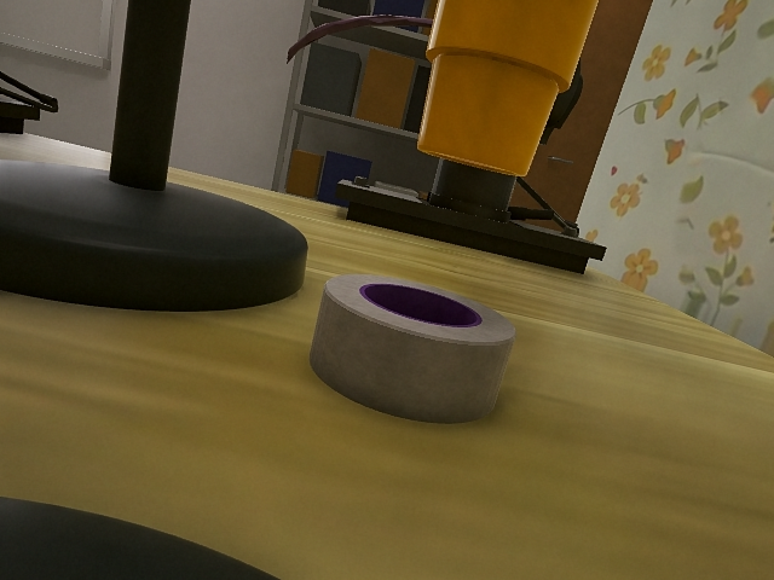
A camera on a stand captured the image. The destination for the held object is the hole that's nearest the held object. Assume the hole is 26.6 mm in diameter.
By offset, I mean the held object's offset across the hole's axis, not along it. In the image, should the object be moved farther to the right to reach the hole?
No

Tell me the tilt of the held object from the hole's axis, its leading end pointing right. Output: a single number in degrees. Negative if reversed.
-0.7

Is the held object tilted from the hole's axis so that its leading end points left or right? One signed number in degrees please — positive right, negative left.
-0.7
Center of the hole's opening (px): x=420, y=303
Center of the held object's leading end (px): x=470, y=163
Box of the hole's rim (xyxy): [364, 285, 476, 325]
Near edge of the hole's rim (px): x=416, y=318
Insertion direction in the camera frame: [-0.23, 0.94, 0.23]
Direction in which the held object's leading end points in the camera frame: [-0.24, 0.94, 0.22]
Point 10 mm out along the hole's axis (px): x=431, y=262
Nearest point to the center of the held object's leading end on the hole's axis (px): x=458, y=160
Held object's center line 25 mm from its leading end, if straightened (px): x=503, y=41
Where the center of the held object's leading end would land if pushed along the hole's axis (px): x=432, y=306
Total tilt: 1.1°
